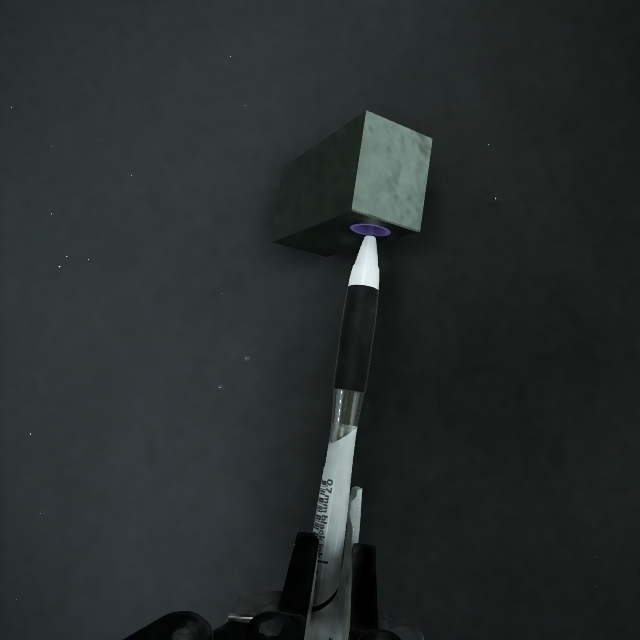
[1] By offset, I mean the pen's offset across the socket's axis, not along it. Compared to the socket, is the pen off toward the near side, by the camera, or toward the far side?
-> Toward the near side, 2.2 mm.
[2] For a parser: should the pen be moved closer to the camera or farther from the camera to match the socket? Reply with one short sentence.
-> It should be moved farther from the camera.
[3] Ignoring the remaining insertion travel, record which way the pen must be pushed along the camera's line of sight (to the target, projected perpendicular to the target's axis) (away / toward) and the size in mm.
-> Away, 2.2 mm
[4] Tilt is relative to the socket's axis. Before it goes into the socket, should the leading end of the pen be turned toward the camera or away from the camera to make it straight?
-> toward
